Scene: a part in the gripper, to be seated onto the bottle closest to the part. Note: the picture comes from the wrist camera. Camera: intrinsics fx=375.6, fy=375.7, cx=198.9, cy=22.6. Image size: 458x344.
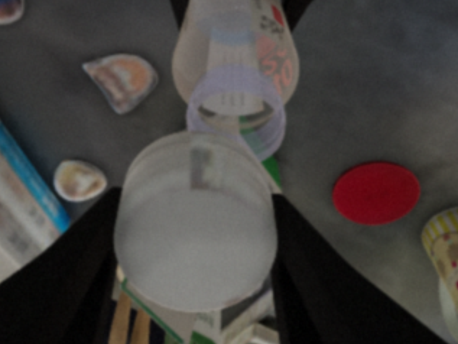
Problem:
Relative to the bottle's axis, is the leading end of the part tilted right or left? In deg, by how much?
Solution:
4° left
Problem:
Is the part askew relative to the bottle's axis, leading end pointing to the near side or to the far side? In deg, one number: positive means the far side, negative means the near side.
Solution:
10
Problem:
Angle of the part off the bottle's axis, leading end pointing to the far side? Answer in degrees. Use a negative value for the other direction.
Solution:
10
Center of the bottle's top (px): [235, 130]
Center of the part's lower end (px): [196, 193]
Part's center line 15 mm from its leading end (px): [195, 234]
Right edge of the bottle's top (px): [285, 133]
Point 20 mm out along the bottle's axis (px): [236, 173]
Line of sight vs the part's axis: 38°
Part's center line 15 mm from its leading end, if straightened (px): [191, 242]
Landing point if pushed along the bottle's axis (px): [203, 128]
